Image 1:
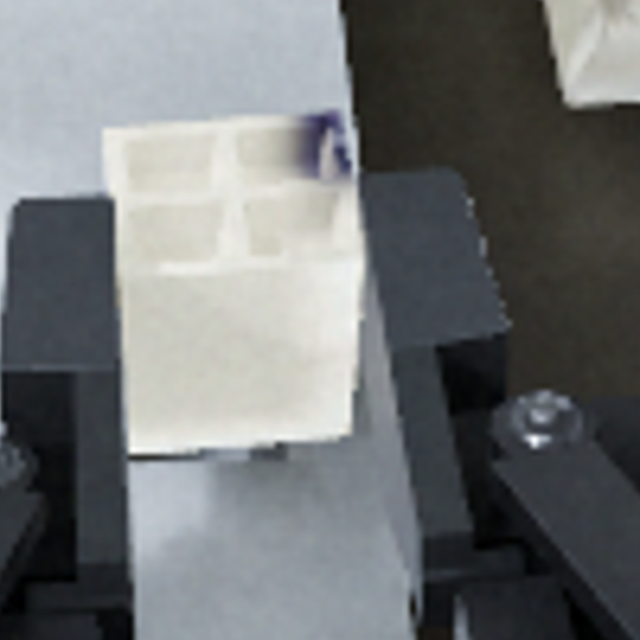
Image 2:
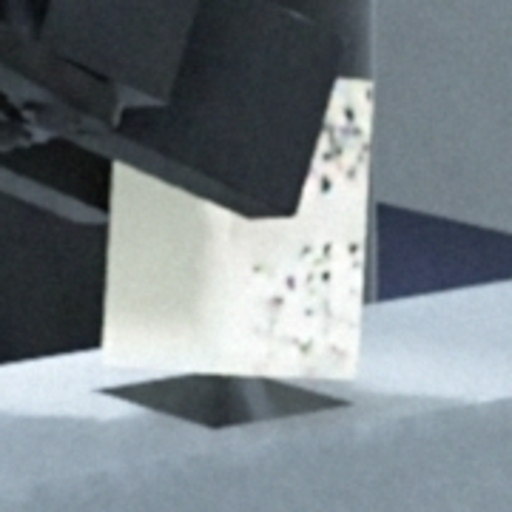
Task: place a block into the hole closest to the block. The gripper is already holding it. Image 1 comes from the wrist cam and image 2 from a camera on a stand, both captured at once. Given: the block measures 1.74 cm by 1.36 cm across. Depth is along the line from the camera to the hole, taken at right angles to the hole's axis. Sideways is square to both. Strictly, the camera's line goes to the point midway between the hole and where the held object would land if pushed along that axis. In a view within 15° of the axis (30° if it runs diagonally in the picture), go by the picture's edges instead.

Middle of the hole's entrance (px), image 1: x=200, y=380
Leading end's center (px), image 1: x=226, y=373
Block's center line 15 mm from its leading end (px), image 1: x=230, y=265
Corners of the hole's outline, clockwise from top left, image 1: x=82, y=299, x=304, y=299, x=320, y=460, x=91, y=463
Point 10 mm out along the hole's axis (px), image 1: x=222, y=330
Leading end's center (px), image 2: x=228, y=371
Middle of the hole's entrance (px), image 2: x=222, y=397
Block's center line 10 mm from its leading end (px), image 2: x=235, y=249
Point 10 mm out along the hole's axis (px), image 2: x=220, y=277
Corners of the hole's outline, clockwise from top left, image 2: x=88, y=390, x=229, y=365, x=358, y=404, x=215, y=430
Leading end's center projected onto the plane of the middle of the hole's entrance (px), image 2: x=229, y=401
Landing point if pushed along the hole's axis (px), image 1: x=221, y=385
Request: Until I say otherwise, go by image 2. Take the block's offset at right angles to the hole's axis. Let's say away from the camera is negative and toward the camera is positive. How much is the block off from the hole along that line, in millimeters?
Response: +2 mm
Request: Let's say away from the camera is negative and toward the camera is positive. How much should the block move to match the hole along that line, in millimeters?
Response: -2 mm
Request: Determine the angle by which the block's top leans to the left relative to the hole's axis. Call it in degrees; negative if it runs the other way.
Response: -4.1
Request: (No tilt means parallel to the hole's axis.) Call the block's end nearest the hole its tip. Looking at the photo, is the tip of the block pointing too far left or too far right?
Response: It's pointing too far left.
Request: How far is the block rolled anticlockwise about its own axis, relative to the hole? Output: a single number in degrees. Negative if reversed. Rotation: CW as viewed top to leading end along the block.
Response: +1.0
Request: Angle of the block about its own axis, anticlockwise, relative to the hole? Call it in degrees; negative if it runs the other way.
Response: +1.0
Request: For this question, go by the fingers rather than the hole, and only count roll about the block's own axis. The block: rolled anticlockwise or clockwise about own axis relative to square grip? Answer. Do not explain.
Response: Anticlockwise
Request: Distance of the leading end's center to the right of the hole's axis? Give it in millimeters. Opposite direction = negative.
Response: +1
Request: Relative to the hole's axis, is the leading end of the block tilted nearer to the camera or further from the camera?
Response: Nearer
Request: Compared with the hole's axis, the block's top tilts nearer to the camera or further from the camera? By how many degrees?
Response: 12.3° further
